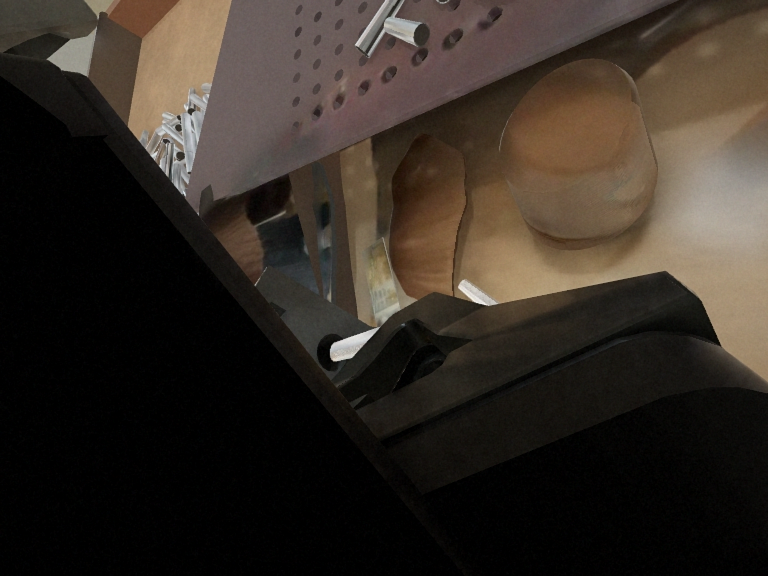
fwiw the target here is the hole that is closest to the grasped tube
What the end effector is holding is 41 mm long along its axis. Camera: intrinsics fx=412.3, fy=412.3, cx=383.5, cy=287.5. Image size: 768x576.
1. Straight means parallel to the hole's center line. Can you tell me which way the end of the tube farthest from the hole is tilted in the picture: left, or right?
Right

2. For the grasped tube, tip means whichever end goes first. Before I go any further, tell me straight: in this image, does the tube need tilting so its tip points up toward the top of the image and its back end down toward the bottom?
No
